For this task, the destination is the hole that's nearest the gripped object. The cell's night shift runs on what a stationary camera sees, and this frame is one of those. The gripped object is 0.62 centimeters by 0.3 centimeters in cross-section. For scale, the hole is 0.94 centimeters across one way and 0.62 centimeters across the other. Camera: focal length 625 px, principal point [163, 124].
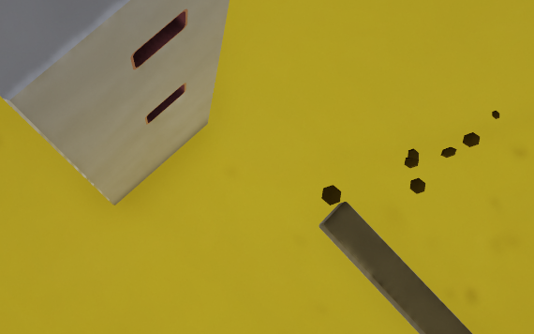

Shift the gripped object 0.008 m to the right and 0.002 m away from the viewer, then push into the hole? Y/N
No. That move goes the wrong way. Swing the gripped object's tail end 4.8 deg toward the viewer, pivoting on its leading end. Twist it 9.0 deg anticlockwise, as seen from its tail end. Move the gripped object 0.008 m to the left and 0.002 m away from the viewer. Then slide it straight in.
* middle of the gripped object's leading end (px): [331, 213]
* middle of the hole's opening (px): [165, 103]
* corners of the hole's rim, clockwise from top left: [146, 116], [184, 83], [184, 92], [148, 123]
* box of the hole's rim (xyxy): [146, 83, 184, 123]
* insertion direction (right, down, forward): [-0.66, -0.72, 0.19]
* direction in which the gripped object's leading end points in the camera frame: [-0.68, -0.73, 0.11]
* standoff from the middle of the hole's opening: 0.035 m
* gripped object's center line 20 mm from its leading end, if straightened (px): [416, 302]
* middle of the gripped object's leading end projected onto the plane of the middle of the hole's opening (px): [197, 71]
